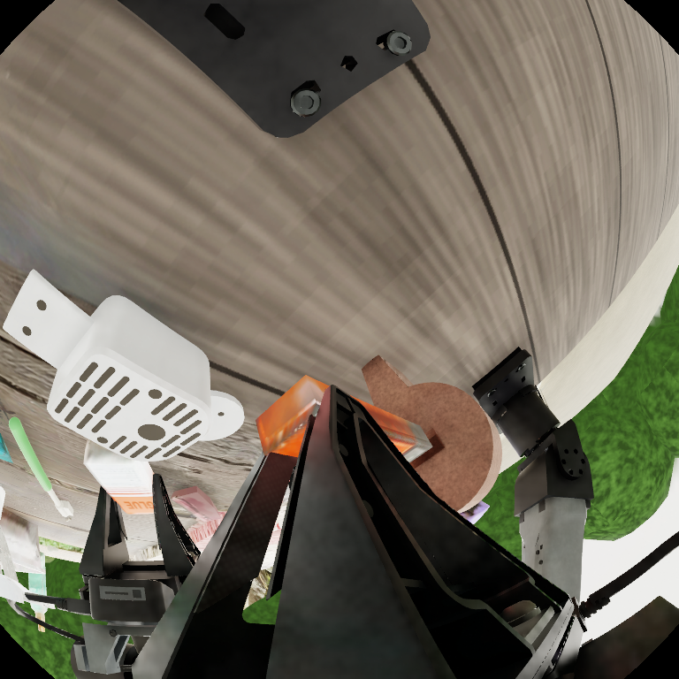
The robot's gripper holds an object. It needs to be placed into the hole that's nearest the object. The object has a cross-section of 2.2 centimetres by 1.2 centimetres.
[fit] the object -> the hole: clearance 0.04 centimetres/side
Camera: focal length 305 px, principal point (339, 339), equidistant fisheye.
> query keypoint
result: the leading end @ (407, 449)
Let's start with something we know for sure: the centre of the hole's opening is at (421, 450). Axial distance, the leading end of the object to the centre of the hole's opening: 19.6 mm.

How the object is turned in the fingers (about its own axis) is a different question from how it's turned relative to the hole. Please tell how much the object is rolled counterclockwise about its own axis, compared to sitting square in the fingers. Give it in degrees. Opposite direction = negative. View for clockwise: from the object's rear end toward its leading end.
1

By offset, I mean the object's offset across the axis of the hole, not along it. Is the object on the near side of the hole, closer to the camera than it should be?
Yes

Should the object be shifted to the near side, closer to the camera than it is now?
No

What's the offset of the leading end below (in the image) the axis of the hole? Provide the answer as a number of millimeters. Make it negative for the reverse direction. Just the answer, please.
2

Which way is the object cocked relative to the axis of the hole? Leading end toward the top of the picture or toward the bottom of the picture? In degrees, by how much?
Up, 1 deg

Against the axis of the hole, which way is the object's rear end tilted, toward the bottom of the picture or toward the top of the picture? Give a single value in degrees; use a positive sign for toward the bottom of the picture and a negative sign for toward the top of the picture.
1
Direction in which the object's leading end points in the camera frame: [0.60, 0.40, 0.70]
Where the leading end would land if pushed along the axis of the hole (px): (423, 454)
